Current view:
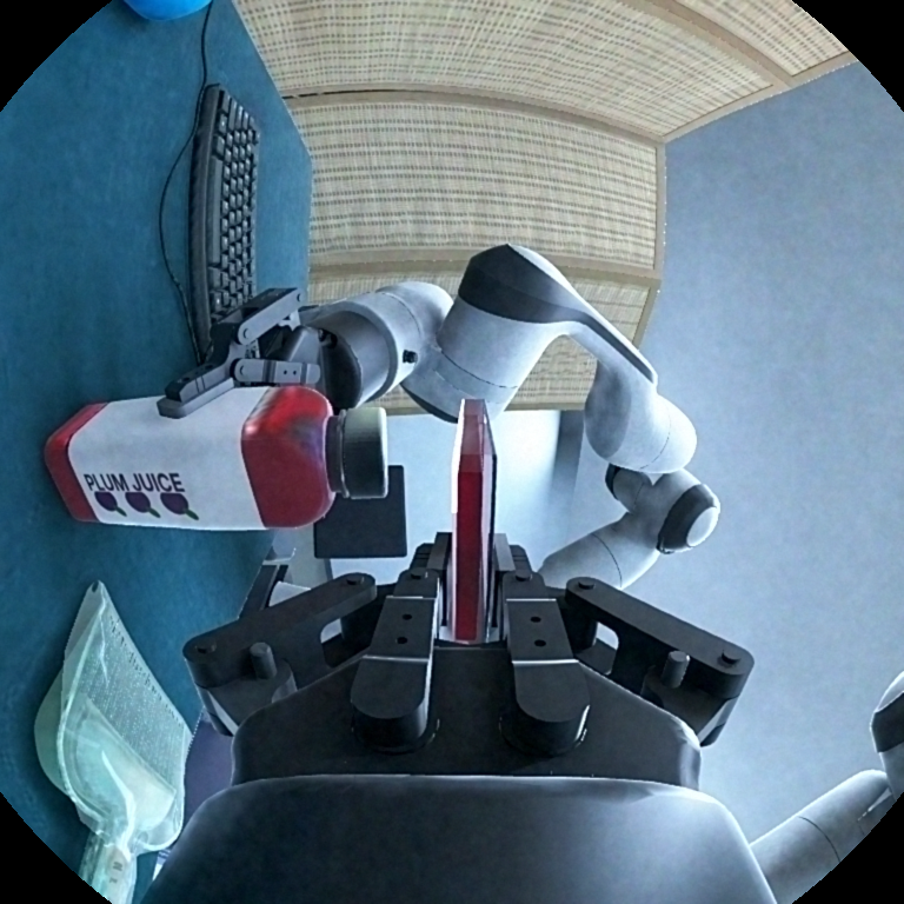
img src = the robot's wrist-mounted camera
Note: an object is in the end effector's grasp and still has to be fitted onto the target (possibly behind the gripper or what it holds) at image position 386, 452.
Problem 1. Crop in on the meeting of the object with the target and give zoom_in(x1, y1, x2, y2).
zoom_in(230, 350, 620, 740)
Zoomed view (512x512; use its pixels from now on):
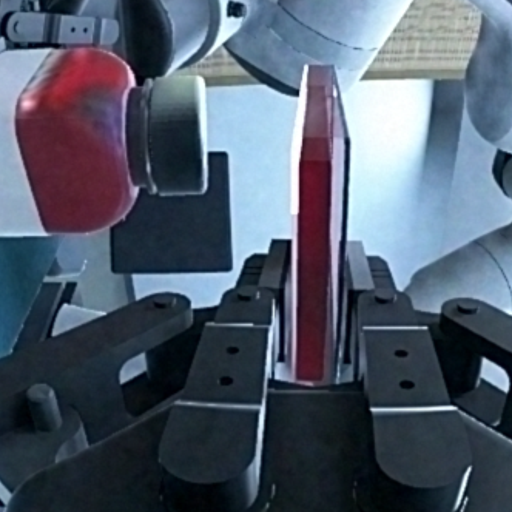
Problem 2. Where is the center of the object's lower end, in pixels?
(300, 202)
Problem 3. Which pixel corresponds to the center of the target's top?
(205, 134)
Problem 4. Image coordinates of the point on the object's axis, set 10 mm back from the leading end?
(327, 202)
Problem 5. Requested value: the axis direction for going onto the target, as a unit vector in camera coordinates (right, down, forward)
[-0.99, 0.02, -0.14]
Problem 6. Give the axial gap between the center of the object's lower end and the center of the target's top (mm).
34.9
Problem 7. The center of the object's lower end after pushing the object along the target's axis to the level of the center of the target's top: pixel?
(207, 205)
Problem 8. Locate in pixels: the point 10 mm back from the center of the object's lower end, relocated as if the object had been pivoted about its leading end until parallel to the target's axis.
(326, 200)
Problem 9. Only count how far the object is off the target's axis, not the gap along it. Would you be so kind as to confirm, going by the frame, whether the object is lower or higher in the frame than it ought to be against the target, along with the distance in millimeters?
Lower, 25.8 mm
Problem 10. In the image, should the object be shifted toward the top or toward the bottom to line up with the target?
Toward the top
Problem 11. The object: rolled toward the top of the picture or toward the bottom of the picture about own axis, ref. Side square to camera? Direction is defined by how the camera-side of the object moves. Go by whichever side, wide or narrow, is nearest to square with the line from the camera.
down
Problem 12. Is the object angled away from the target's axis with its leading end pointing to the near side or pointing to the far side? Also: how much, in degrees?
10.7° to the far side
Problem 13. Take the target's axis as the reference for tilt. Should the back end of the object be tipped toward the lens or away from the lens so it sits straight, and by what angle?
Away from the lens, 10.7°
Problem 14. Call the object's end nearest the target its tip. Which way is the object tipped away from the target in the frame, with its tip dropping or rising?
rising
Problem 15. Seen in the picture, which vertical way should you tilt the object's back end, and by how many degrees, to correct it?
Up, 3.0°
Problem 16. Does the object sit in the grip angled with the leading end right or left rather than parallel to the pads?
left
